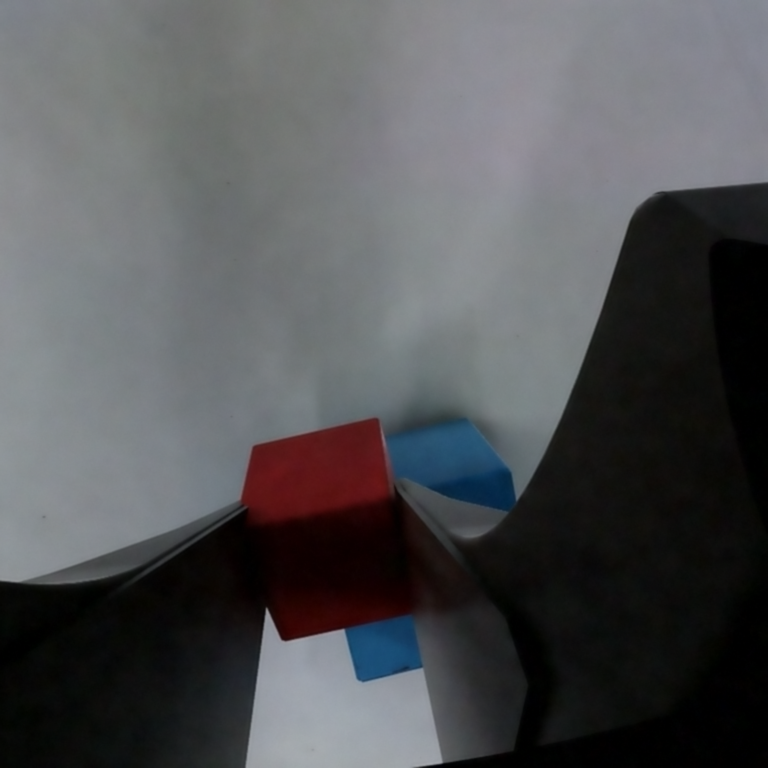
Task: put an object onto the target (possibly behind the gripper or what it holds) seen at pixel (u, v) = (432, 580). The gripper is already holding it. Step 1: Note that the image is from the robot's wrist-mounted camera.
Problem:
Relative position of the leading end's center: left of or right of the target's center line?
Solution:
left
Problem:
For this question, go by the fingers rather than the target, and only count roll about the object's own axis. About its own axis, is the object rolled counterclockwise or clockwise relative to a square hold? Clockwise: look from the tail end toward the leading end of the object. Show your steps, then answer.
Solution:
Across its leading end, its midline runs from (271, 497) to (393, 469)
Square in the fingers, that would run from (269, 489) to (394, 477)
So it's rolled about 9° counterclockwise
Answer: counterclockwise
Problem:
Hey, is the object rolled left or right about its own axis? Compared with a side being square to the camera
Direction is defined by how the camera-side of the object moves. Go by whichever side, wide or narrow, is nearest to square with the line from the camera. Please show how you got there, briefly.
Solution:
Across its leading end, its midline runs from (271, 497) to (393, 469)
Square to the camera, that would run from (269, 483) to (394, 483)
So it's rolled about 15° left
Answer: left
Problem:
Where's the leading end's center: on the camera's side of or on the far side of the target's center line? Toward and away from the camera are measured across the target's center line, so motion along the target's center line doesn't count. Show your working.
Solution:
Leading end at (332, 483), target at (432, 580)
Gap along the axis ≈ 7.0 mm
Pushed straight on, it lands at (332, 473)
Its miss has a component of 124.4 px towards the camera
Scale that way ≈ 3.75 px/mm
Offset = 124.4 / 3.75 = 33.2 mm
Answer: camera's side
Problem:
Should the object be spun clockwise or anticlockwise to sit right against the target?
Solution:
clockwise
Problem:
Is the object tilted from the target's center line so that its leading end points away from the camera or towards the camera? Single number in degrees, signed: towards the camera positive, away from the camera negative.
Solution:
15
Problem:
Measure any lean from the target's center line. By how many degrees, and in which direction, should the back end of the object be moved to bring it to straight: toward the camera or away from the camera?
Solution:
15°, toward the camera
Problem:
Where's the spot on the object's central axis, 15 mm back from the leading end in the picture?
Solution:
(331, 527)
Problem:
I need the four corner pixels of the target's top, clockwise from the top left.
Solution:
(313, 513), (512, 468), (541, 641), (357, 686)
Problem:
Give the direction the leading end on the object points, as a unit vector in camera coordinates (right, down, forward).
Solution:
[-0.07, -0.45, 0.89]
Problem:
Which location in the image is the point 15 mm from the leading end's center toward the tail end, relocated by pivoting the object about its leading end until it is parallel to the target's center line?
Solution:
(331, 510)
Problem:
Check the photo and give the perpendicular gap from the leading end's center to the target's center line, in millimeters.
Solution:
38.5
